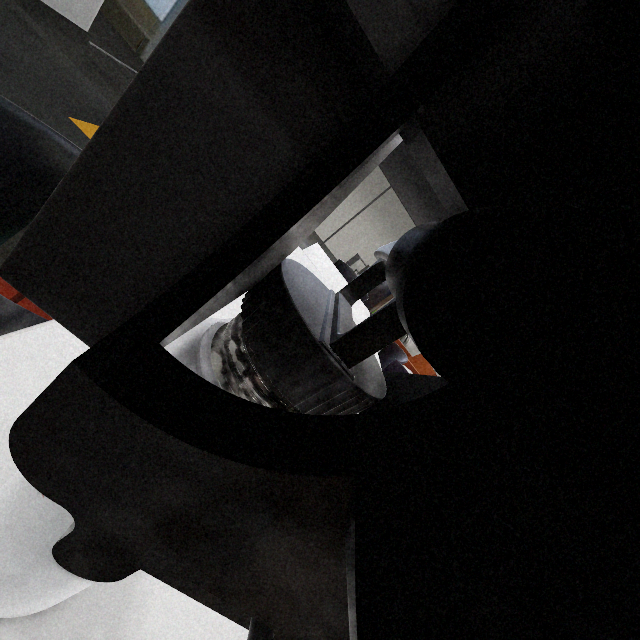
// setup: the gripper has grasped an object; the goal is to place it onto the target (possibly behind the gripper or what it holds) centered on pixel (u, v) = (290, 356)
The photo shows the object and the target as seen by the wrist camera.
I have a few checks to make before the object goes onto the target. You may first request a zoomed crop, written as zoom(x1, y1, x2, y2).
zoom(170, 200, 420, 450)
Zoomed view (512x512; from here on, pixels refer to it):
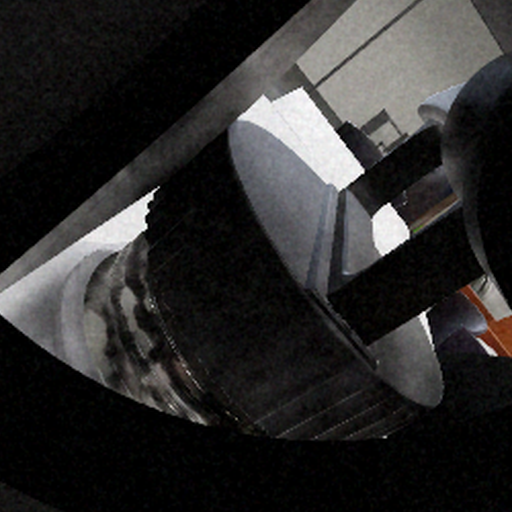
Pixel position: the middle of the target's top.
(246, 320)
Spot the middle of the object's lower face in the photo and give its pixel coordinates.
(266, 308)
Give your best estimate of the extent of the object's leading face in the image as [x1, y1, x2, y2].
[142, 182, 362, 461]
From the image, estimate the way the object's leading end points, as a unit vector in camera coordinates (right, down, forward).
[-0.77, 0.57, 0.28]
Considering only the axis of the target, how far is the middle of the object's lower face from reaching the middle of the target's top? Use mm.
7 mm
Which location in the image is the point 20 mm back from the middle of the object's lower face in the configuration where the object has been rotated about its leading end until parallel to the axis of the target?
(339, 256)
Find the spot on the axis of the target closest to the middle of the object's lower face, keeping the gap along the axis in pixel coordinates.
(269, 304)
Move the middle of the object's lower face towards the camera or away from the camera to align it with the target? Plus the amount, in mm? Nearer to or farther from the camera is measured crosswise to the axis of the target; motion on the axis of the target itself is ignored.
3 mm away
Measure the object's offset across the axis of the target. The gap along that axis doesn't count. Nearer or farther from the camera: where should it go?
farther
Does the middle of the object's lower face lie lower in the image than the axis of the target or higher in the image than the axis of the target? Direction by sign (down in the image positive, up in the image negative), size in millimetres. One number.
0
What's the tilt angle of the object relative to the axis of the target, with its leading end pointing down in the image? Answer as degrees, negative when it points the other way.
0.3
